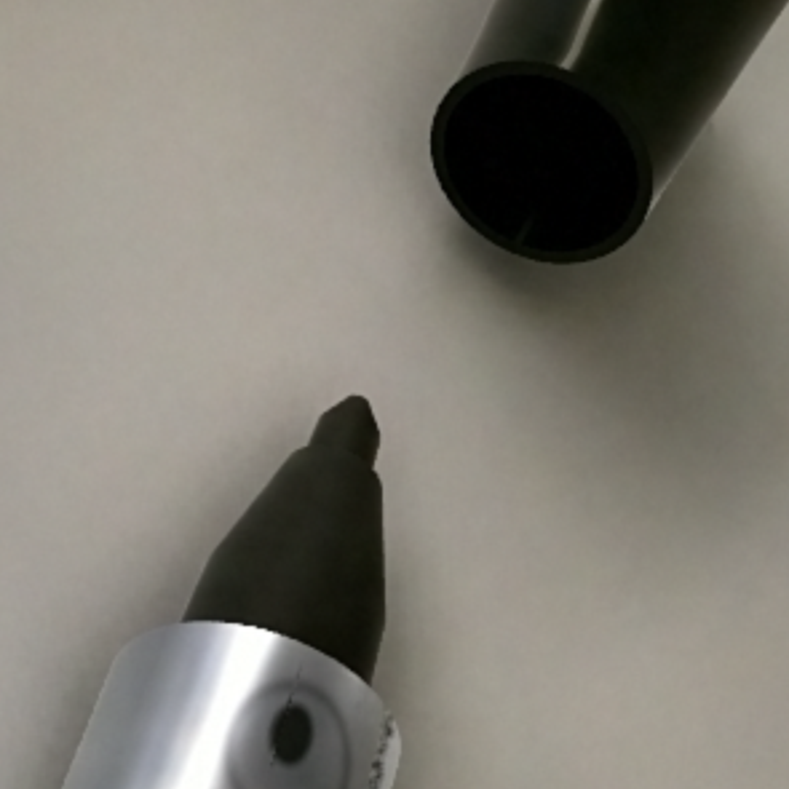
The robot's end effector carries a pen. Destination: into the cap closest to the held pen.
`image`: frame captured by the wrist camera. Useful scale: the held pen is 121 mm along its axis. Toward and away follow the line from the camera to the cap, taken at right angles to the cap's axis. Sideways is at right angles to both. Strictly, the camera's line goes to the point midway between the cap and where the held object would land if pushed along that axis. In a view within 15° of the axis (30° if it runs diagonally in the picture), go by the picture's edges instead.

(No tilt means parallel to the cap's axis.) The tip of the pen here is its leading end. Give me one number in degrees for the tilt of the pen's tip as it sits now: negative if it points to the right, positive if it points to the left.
+11°
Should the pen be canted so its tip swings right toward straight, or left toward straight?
Right
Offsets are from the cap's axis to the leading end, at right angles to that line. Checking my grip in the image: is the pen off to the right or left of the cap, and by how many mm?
Left, 1 mm
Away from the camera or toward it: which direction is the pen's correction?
Toward the camera.
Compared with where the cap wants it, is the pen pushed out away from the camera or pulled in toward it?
Pushed out
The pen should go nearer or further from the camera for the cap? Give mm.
Nearer, 4 mm.
